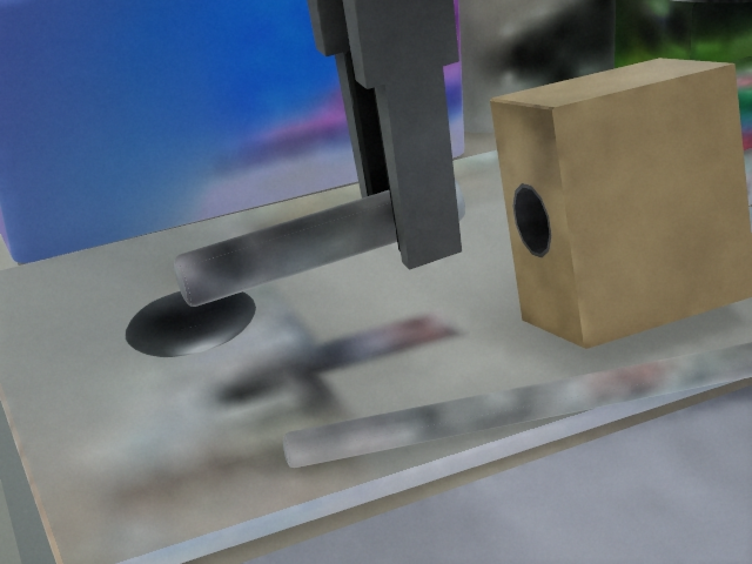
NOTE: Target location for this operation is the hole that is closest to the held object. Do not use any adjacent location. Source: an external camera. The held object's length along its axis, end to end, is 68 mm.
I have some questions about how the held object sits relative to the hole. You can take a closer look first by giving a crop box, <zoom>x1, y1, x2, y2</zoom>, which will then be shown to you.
<zoom>280, 40, 610, 370</zoom>
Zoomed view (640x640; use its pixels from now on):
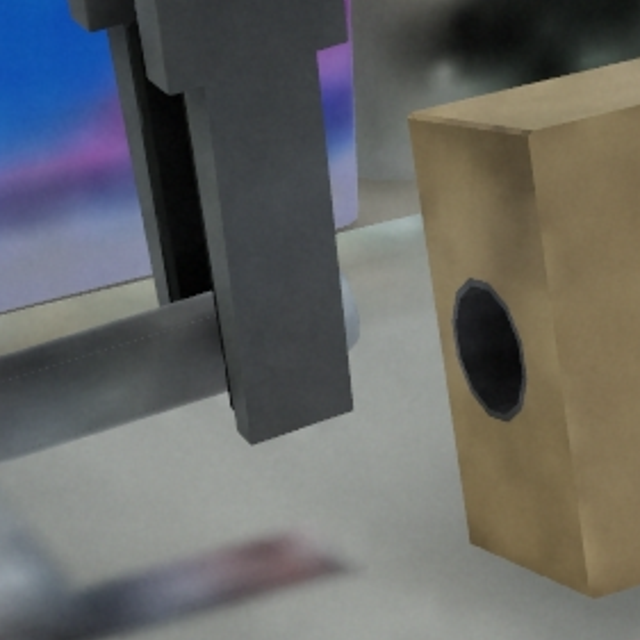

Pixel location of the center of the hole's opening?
[488, 350]

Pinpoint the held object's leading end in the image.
[342, 302]

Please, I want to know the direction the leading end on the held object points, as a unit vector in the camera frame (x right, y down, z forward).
[0.91, -0.30, 0.28]

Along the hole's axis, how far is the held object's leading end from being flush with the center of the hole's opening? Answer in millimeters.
18 mm

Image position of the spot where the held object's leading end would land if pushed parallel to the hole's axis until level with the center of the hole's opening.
[474, 268]

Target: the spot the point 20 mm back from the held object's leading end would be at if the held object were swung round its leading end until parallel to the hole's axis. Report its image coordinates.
[191, 342]

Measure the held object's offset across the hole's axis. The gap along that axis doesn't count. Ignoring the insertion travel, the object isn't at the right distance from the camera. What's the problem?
It's too close to the camera.

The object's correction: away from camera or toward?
Away from the camera.

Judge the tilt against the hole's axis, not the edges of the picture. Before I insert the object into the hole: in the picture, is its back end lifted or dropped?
Dropped

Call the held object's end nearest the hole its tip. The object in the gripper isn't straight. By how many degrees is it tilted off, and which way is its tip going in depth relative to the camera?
3°, tip toward the camera

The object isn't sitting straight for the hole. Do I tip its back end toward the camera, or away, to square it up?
Toward

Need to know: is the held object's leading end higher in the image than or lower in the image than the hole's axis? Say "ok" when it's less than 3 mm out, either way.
Higher

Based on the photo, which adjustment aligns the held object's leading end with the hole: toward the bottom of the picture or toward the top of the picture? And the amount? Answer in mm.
Down, 10 mm
